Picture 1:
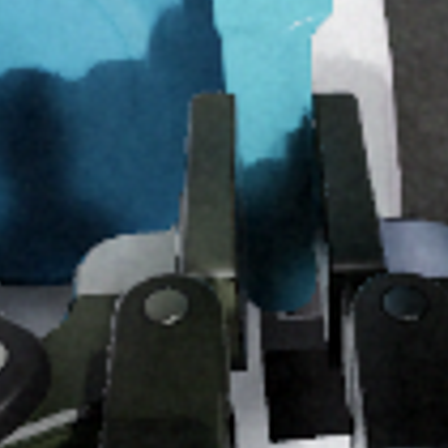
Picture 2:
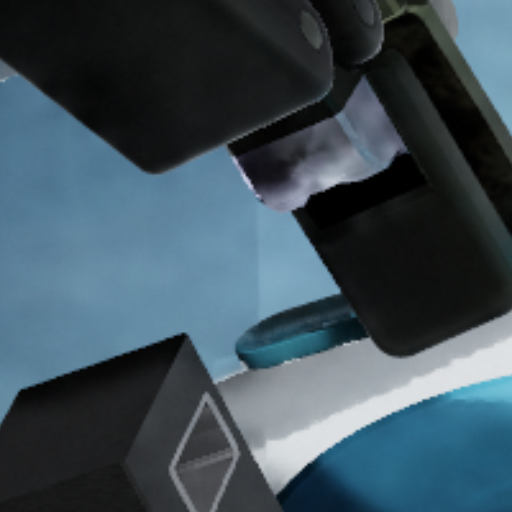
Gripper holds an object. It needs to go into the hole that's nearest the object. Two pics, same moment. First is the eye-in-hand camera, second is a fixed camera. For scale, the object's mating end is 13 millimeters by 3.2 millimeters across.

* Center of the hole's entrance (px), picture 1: (332, 295)
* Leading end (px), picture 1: (280, 308)
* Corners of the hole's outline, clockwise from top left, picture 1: (282, 283), (376, 275), (383, 307), (285, 316)
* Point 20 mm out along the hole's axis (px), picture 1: (330, 216)
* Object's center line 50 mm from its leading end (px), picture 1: (266, 59)
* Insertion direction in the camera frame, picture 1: [0.00, 0.79, 0.61]
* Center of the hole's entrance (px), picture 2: (205, 461)
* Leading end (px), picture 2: (239, 350)
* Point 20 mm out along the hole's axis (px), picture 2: (336, 417)
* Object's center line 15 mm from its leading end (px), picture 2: (338, 319)
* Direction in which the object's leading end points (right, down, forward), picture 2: [-0.87, 0.27, 0.40]
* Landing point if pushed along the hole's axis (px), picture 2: (191, 367)
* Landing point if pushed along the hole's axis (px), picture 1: (282, 336)
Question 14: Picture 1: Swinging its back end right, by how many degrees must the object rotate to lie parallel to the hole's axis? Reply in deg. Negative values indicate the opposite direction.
-1
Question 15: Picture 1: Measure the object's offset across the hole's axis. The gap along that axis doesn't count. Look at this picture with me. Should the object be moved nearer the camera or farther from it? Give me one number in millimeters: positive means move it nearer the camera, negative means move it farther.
-10 mm
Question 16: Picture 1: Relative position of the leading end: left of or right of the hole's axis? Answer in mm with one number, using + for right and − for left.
-10
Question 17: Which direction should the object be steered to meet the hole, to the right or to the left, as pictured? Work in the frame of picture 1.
It should be steered to the right.
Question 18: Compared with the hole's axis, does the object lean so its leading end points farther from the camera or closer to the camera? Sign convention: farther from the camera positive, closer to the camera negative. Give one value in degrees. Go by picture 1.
-2
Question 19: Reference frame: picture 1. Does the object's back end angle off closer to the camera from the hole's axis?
No
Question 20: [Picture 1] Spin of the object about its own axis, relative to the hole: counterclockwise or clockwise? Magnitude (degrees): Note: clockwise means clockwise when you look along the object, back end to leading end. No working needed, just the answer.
Clockwise, 4°
